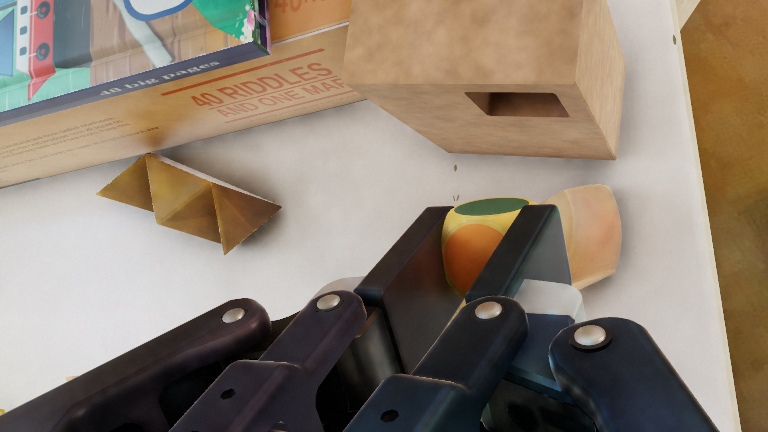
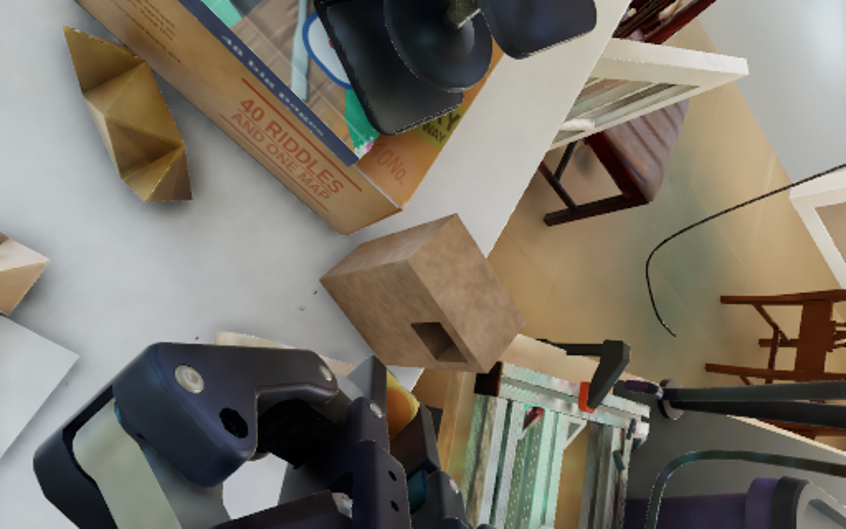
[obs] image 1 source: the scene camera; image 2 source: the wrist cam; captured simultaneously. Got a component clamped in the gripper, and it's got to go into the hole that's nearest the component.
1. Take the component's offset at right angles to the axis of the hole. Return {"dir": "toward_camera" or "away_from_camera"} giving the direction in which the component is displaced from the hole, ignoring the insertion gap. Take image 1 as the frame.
{"dir": "toward_camera"}

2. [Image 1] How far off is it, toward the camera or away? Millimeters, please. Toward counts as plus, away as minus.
+4.0 mm

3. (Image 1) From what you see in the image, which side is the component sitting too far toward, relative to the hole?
The left

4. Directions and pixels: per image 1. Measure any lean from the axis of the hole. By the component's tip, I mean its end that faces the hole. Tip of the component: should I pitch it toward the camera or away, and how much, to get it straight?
Away, 20°

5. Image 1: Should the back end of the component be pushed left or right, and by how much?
Left, 12°

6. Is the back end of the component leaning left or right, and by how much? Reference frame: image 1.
Right, 12°

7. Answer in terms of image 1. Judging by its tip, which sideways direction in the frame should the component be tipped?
Right
